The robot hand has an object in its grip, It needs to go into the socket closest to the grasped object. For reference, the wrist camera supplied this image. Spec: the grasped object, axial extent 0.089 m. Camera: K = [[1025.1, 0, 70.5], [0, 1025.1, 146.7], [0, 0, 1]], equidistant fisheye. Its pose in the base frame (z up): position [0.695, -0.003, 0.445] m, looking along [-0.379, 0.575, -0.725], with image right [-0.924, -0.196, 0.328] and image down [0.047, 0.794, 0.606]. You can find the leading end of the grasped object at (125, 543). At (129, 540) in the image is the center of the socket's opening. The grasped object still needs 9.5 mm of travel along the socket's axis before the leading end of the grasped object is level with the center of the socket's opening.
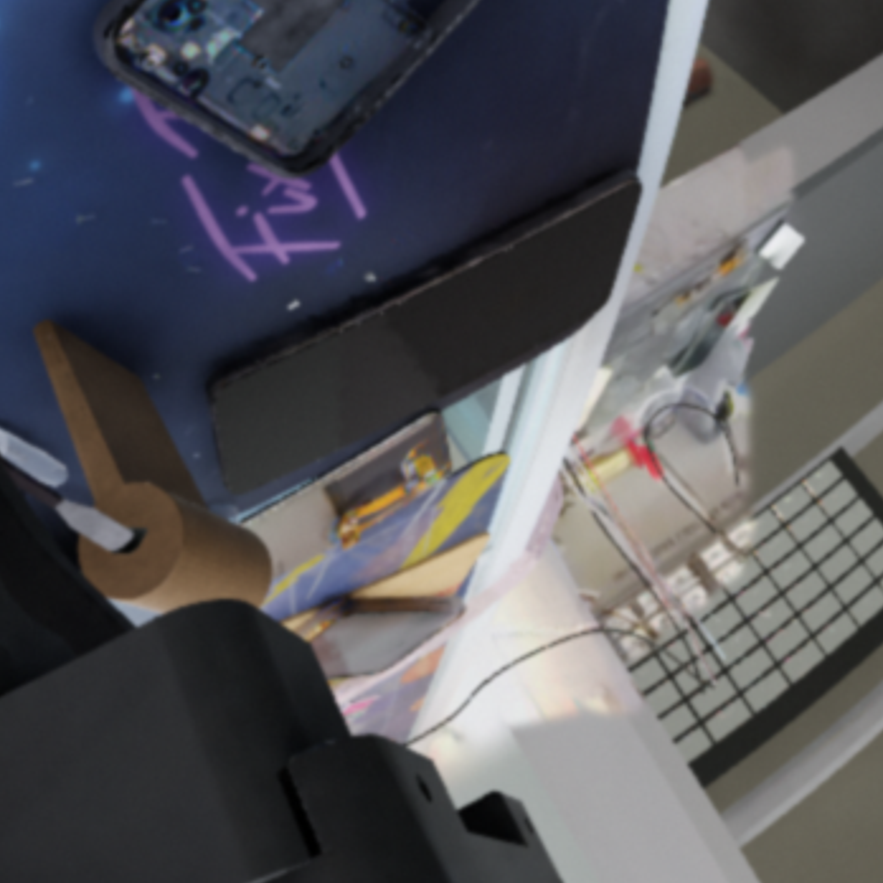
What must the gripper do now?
Tilt the object's back end 6.1° toward the bottom of the picture, pivoting on its leading end. Shift the object 0.9 mm toward the top of the picture and 5.6 mm to the far side. Then guide it straight in.

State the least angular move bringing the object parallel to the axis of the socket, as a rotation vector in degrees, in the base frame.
[-3, -4, 4]

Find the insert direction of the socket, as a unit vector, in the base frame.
[-0.74, 0.67, 0.00]

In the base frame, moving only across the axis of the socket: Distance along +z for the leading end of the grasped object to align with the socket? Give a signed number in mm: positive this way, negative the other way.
-4.9

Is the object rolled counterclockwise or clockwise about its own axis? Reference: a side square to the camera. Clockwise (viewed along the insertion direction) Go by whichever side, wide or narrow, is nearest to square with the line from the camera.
Clockwise

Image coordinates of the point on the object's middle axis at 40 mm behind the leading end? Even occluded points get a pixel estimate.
(10, 472)

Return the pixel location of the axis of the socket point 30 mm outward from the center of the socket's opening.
(47, 508)

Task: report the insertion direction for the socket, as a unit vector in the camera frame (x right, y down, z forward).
[0.56, 0.50, 0.67]

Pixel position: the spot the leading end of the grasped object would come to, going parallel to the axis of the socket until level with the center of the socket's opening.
(148, 552)
